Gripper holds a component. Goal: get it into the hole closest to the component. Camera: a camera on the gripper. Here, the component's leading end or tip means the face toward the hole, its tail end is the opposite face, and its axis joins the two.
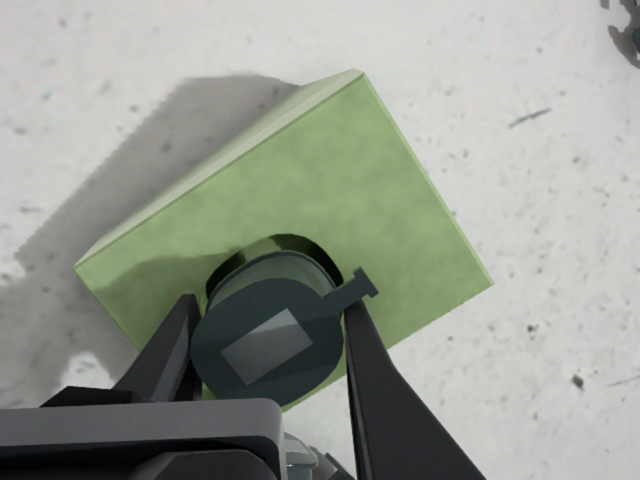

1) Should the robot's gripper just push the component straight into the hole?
No. Tilt the component's tail end 3° to the right, pivoting on its leading end. Then slide it straight in.
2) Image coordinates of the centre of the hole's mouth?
[273, 301]
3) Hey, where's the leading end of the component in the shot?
[273, 311]
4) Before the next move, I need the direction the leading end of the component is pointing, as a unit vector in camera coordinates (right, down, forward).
[0.01, -0.28, 0.96]
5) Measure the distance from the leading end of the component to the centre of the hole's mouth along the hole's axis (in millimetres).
6.6 mm
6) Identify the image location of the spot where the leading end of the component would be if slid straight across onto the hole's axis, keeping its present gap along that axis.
[273, 311]
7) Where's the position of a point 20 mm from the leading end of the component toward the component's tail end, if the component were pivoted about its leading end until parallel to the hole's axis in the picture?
[271, 346]
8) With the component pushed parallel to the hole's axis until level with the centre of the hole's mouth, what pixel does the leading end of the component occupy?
[274, 302]
